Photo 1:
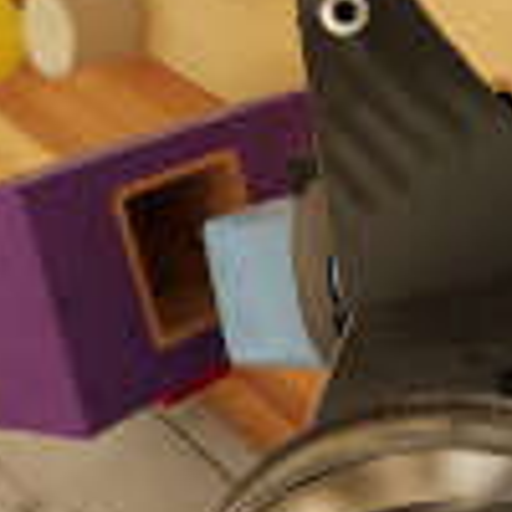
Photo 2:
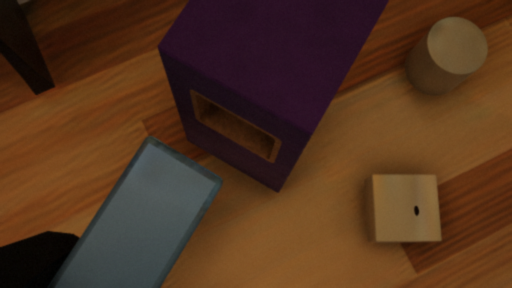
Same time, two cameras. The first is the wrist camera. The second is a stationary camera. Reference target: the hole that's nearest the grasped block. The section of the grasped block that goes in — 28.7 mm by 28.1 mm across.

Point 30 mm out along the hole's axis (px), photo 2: (188, 204)
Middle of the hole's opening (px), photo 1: (197, 244)
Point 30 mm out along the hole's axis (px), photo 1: (293, 234)
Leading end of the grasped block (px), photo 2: (188, 161)
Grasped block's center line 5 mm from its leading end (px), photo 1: (278, 275)
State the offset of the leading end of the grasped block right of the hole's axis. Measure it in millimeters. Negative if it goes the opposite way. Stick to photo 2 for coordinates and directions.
-7.7
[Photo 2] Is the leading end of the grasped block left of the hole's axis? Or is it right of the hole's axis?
Left
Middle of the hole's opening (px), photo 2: (234, 129)
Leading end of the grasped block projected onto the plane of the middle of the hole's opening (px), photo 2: (215, 117)
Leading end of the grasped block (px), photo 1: (260, 276)
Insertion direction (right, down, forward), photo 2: [0.50, -0.83, 0.24]
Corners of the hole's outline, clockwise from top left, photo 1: (121, 198), (229, 158), (265, 285), (162, 338)
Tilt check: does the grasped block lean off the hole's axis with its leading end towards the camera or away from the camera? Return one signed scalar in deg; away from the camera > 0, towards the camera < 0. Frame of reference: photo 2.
-3
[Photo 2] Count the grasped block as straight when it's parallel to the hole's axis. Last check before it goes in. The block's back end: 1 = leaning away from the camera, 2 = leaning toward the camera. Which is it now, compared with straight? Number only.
1
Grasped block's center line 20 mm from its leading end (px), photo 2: (155, 212)
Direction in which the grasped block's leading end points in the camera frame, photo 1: [-0.72, 0.20, 0.66]
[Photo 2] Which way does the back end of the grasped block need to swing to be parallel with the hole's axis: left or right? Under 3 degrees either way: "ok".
ok
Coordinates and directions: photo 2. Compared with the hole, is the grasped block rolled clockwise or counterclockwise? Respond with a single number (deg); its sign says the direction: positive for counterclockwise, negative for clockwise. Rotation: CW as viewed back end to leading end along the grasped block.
-6
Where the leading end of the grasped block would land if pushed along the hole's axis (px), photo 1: (205, 279)
